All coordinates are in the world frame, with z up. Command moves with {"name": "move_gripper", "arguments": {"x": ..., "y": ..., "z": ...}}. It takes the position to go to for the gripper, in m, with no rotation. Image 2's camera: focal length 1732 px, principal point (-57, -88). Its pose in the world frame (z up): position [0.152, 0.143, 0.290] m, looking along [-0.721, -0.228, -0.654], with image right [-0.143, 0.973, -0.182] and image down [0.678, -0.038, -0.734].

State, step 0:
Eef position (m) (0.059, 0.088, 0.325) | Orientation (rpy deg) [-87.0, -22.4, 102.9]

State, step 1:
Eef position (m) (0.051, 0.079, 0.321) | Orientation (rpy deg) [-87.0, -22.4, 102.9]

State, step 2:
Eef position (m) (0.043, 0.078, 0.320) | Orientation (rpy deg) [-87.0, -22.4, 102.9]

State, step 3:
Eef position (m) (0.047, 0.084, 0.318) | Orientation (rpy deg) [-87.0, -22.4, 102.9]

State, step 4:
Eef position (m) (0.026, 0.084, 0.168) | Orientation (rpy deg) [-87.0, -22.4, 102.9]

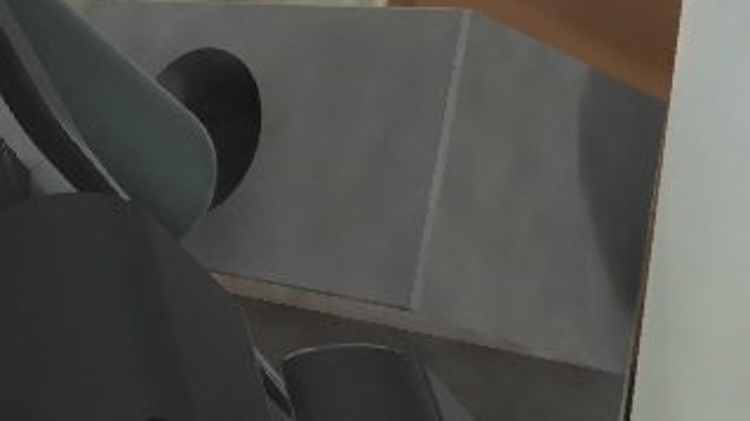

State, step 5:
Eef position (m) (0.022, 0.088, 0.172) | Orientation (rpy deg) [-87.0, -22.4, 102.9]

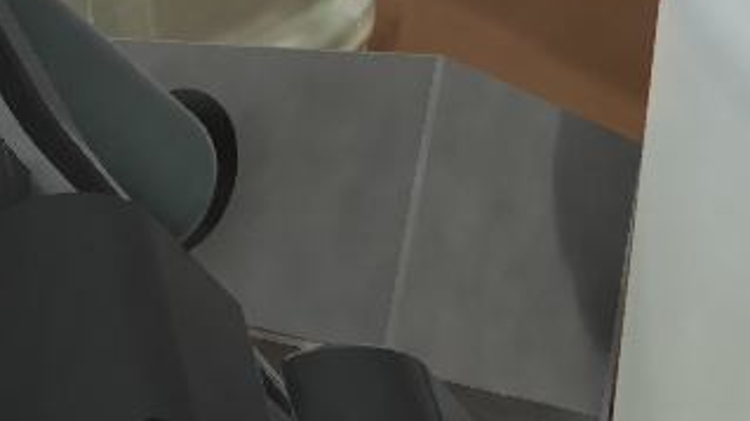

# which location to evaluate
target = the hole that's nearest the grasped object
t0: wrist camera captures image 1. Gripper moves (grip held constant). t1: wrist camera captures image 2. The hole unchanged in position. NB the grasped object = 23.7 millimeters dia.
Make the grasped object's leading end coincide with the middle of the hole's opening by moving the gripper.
{"name": "move_gripper", "arguments": {"x": 0.011, "y": 0.090, "z": 0.161}}

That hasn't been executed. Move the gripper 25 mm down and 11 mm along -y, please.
{"name": "move_gripper", "arguments": {"x": 0.022, "y": 0.077, "z": 0.147}}
